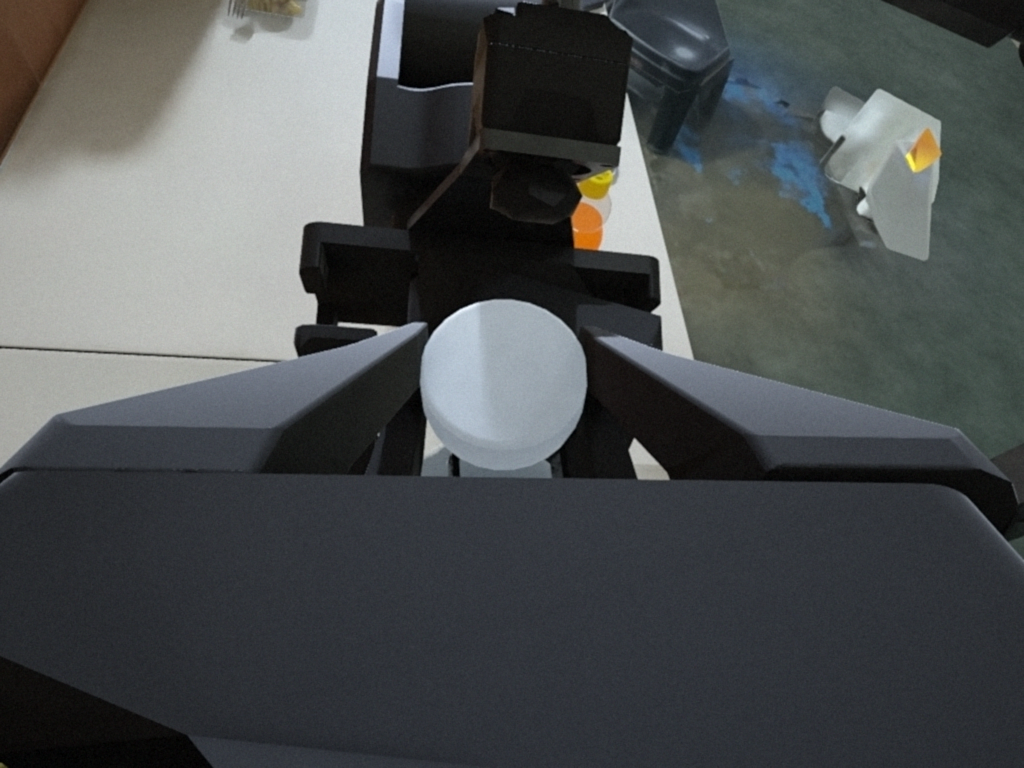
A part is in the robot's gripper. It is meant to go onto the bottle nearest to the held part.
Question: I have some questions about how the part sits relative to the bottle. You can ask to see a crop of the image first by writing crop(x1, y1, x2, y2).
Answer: crop(310, 250, 640, 580)
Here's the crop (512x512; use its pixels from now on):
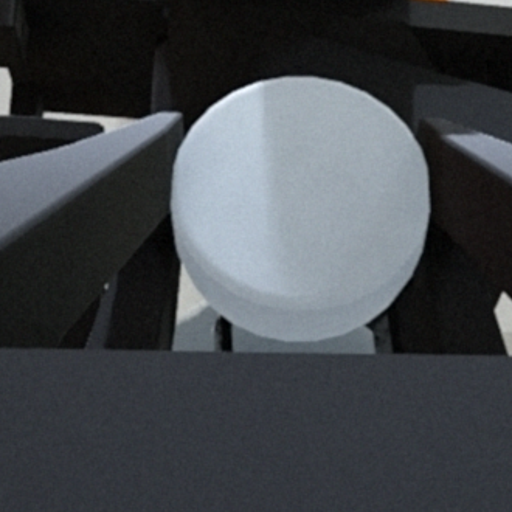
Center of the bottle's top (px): [312, 338]
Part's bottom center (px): [299, 226]
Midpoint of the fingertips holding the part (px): [299, 162]
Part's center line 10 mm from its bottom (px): [301, 190]
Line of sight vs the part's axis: 24 degrees
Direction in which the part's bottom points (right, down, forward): [-0.04, 0.43, 0.90]
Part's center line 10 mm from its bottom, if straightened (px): [314, 183]
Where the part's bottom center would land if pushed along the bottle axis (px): [285, 264]
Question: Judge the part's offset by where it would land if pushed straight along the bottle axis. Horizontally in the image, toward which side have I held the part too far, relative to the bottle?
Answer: The left.
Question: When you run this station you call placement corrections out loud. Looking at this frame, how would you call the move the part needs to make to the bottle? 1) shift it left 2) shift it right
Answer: 2
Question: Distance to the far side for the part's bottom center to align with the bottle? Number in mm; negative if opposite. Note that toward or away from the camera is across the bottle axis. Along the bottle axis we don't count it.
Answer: -8.4
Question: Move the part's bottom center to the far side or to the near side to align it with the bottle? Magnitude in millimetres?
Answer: Near side, 8.4 mm
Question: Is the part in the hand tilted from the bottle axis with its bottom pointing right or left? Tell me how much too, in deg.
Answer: Right, 6 degrees
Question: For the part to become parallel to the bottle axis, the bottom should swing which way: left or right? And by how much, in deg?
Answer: Left, 6 degrees
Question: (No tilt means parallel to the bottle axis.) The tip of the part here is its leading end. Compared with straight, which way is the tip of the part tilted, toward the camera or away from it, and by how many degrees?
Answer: Away from the camera, 9°
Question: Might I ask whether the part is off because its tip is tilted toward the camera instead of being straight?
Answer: No
